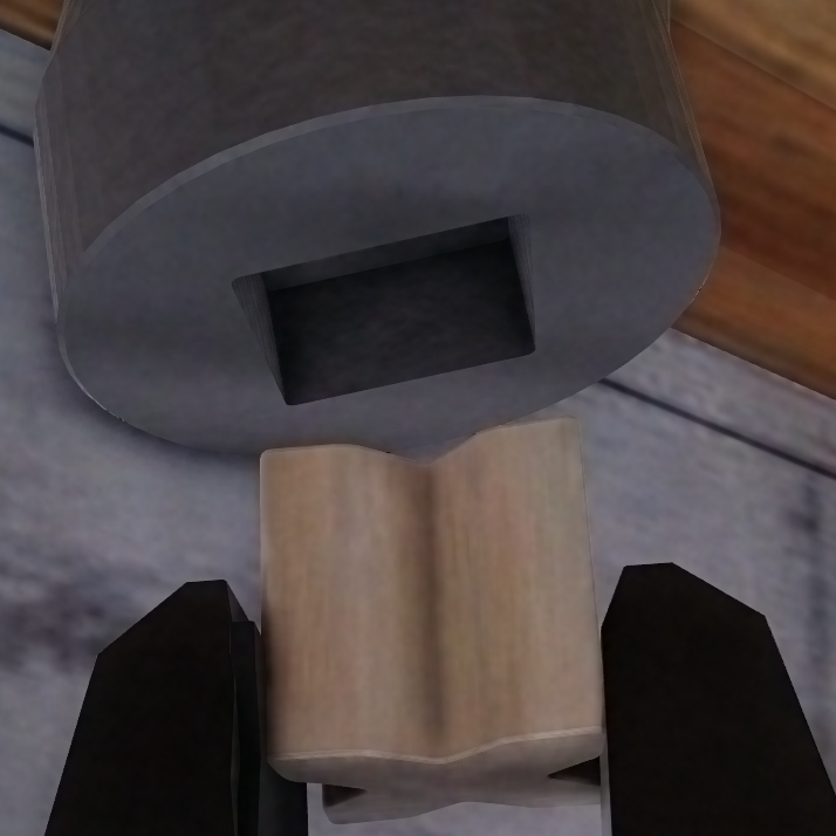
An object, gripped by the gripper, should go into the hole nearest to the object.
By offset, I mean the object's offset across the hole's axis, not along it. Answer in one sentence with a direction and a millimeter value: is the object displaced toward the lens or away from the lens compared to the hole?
It is displaced 18 mm toward the lens.
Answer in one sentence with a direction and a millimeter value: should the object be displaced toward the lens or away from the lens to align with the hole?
It should be displaced 18 mm away from the lens.
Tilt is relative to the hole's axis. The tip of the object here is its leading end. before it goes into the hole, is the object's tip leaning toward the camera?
no
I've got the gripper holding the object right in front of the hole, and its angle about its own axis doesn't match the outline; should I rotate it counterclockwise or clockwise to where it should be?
Rotate it 3° clockwise.
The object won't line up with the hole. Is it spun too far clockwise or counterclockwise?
It's spun 3° too far counterclockwise.
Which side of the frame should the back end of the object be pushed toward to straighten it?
Right
